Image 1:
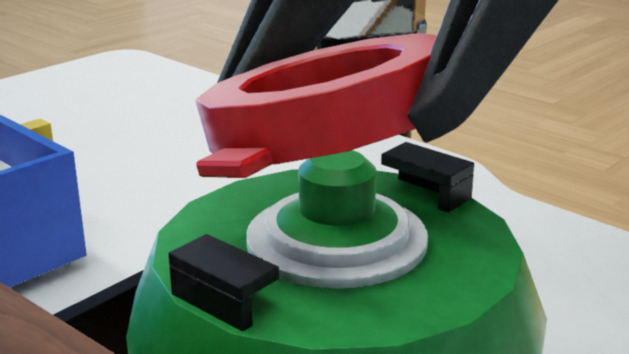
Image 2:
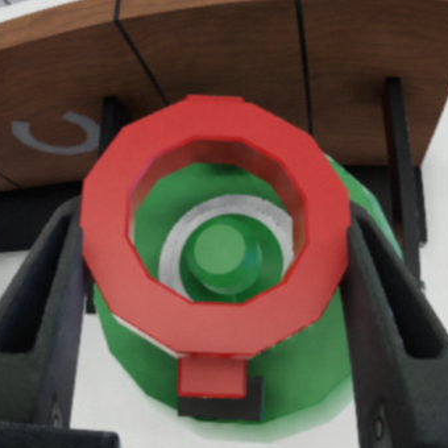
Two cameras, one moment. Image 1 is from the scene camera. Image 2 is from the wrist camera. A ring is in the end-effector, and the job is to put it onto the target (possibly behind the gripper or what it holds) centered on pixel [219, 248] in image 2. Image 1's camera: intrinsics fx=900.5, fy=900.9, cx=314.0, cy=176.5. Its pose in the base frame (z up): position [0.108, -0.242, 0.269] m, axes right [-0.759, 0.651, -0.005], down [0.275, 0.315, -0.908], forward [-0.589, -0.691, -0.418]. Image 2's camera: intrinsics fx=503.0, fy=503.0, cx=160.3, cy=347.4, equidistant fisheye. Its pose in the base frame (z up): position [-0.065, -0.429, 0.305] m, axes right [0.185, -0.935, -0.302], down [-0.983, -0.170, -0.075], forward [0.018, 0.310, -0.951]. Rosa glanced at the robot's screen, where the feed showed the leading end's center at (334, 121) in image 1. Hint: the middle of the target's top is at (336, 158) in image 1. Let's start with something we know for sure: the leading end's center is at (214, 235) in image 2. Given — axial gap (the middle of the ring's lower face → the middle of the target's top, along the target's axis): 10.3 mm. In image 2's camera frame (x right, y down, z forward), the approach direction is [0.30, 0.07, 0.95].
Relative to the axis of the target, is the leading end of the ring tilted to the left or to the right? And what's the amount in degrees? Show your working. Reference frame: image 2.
Leading end at (214, 235)
10 mm back along its center line: (216, 221)
If it were straight, that would be at (205, 223)
The difference has a component of 11.4 px to the right
At about 4.26 px/mm, that's 11.4 / 4.26 = 2.7 mm
Its rear end leans asin(2.7 / 10) = 16° that way, so its leading end points to the left
=> Left, 16°
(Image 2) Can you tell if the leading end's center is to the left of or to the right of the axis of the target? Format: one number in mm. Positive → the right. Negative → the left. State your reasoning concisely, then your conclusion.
Leading end at (214, 235), target at (219, 248)
Gap along the axis ≈ 10.3 mm
Pushed straight on, it lands at (221, 246)
Its miss has a component of 2.0 px to the right
Scale that way ≈ 3.66 px/mm
Offset = 2.0 / 3.66 = 0.5 mm
=> 0.5
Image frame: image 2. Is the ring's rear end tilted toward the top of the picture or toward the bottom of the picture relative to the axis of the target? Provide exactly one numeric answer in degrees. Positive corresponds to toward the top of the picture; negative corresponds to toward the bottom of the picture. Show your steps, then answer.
Leading end at (214, 235)
10 mm back along its center line: (216, 221)
If it were straight, that would be at (205, 223)
The difference has a component of 1.2 px toward the top of the picture
At about 4.08 px/mm, that's 1.2 / 4.08 = 0.3 mm
Its rear end leans asin(0.3 / 10) = 2° that way, so its leading end points toward the bottom of the picture
=> 2
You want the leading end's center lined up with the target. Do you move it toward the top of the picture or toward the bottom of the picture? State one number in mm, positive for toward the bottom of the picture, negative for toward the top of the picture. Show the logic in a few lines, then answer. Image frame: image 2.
Leading end at (214, 235), target at (219, 248)
Gap along the axis ≈ 10.3 mm
Pushed straight on, it lands at (221, 246)
Its miss has a component of 2.1 px toward the top of the picture
Scale that way ≈ 3.56 px/mm
Offset = 2.1 / 3.56 = 0.6 mm
=> 0.6
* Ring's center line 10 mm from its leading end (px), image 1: (324, 83)
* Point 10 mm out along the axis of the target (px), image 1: (337, 122)
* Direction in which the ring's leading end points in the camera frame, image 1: [0.23, 0.93, 0.27]
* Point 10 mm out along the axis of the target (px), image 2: (212, 238)
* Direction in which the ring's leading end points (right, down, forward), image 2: [0.04, 0.11, 0.99]
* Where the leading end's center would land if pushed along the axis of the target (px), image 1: (333, 159)
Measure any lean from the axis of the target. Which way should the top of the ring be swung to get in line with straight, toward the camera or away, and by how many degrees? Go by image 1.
Toward the camera, 8°
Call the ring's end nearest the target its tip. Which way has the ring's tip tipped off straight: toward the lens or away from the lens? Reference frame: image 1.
Toward the lens, by 8°.
